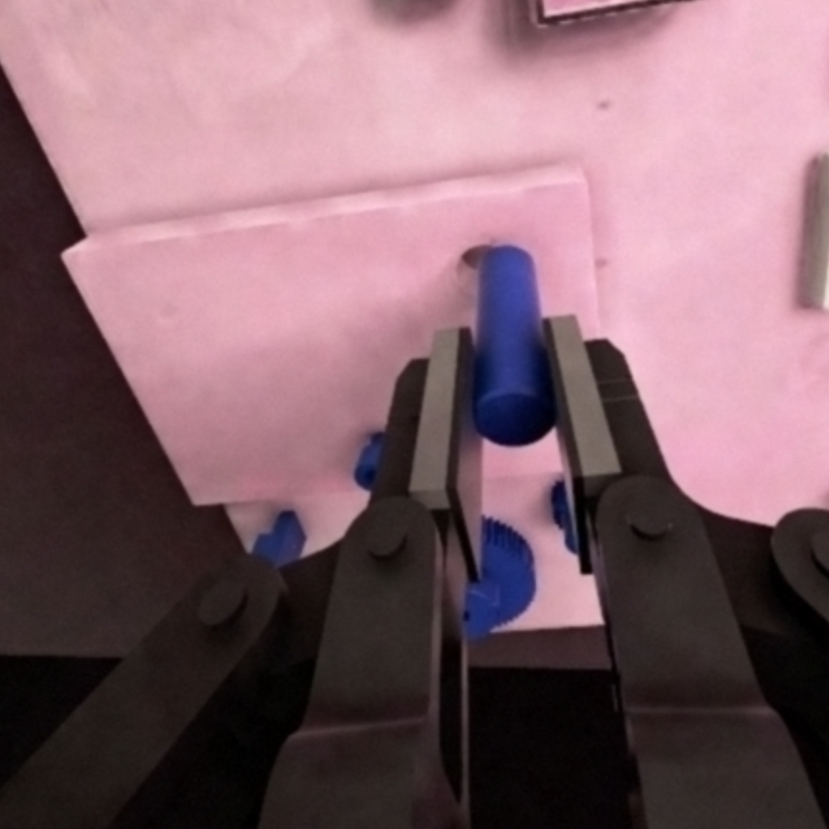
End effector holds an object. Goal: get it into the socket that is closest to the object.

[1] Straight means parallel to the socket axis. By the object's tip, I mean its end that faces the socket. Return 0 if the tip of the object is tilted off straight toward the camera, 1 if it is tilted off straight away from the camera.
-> 0
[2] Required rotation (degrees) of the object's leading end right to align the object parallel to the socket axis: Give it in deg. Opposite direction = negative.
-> 0
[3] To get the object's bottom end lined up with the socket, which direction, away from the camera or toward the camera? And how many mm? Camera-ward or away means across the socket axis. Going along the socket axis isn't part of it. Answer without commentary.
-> away, 4.9 mm
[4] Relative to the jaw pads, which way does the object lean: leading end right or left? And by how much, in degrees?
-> right, 1 degree
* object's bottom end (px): (506, 268)
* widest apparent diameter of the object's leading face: 59 px
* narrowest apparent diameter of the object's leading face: 49 px
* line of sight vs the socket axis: 30 degrees
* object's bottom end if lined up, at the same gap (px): (484, 285)
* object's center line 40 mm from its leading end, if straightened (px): (511, 371)
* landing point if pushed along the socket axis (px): (505, 255)
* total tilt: 5 degrees
